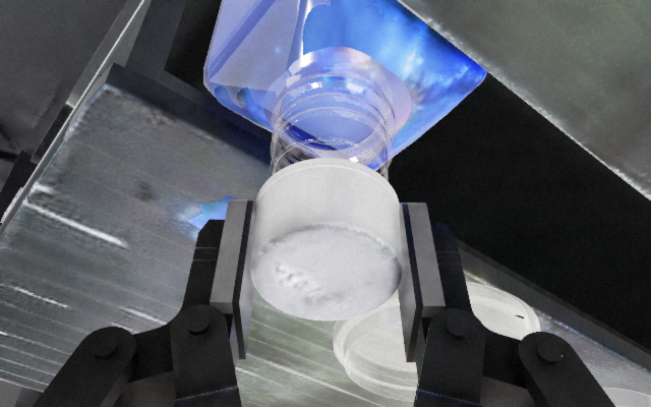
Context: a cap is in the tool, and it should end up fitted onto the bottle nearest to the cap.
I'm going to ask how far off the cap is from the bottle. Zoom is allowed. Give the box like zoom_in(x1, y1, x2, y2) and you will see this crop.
zoom_in(220, 120, 430, 330)
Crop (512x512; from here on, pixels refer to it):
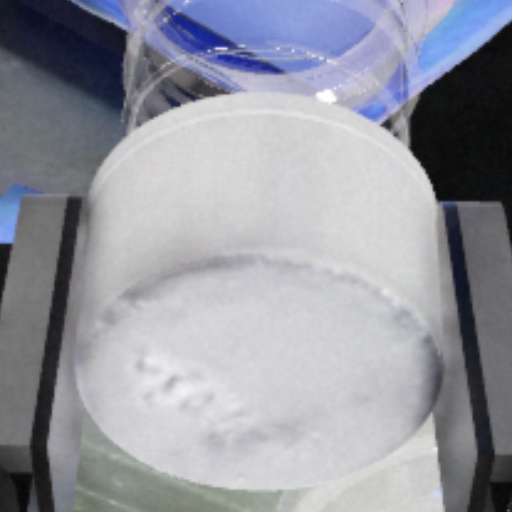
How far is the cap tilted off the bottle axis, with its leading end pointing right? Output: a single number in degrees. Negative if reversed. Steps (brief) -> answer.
Leading end at (261, 227)
20 mm back along its center line: (258, 359)
If it were straight, that would be at (254, 371)
The difference has a component of 3.6 px right
At about 9.36 px/mm, that's 3.6 / 9.36 = 0.4 mm
Its back end leans asin(0.4 / 20) = 1° that way, so its leading end points left
Answer: -1
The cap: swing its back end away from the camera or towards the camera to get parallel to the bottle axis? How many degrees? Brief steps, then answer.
If it were straight, the cap would be seen about 50° from end-on
It's seen about 44° from end-on
Its back end leans 50 - 44 = 6° towards the camera, so its leading end points away from the camera
Answer: away, 6°
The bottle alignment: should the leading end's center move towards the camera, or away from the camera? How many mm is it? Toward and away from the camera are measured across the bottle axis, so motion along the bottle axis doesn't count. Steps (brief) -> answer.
Leading end at (261, 227), bottle at (263, 148)
Gap along the axis ≈ 8.8 mm
Pushed straight on, it lands at (264, 170)
Its miss has a component of 21.6 px away from the camera
Scale that way ≈ 5.69 px/mm
Offset = 21.6 / 5.69 = 3.8 mm
Answer: towards, 3.8 mm
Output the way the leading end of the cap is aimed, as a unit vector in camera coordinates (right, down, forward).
[0.02, -0.69, 0.72]
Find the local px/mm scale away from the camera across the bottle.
5.8
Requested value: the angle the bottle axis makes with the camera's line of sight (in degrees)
48°
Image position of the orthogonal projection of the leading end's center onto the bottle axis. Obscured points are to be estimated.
(260, 205)
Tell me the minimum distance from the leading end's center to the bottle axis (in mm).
3.8 mm
